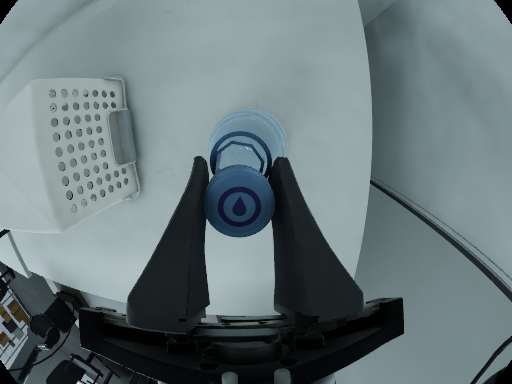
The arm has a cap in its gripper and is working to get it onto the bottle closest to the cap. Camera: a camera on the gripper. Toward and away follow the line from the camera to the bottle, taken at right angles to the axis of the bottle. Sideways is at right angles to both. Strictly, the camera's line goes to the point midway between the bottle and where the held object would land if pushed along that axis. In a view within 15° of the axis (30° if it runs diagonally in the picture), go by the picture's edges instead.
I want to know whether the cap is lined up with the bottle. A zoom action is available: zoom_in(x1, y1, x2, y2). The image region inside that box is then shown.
zoom_in(170, 80, 360, 270)
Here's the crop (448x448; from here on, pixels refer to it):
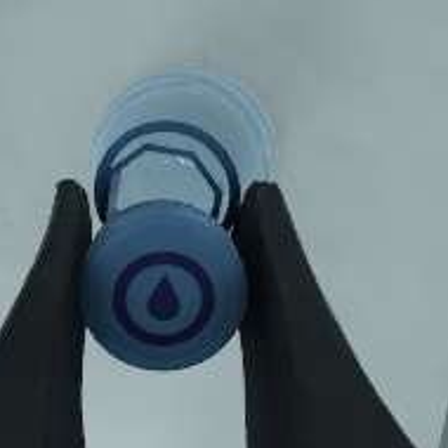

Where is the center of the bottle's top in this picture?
[159, 205]

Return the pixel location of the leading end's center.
[162, 275]

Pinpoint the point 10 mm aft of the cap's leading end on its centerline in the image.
[163, 293]

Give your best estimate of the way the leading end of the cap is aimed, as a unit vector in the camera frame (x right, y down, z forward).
[-0.10, -0.32, 0.94]

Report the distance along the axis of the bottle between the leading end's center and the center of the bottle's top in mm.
Unclear when looking along the axis: roughly 0 to 8 mm. A look from the side would settle it.

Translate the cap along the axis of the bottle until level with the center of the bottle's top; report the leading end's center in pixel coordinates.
[163, 270]

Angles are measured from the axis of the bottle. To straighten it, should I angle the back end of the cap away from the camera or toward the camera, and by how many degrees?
Away from the camera, 3.5 degrees

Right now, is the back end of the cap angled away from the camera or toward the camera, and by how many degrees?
Toward the camera, 3.5 degrees

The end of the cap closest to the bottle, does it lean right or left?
It leans left.

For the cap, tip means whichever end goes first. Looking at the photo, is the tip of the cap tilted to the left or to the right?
To the left.

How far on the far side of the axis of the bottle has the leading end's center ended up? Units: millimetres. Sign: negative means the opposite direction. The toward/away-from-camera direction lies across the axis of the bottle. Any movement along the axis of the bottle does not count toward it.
12.5

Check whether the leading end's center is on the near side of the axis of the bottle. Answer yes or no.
No
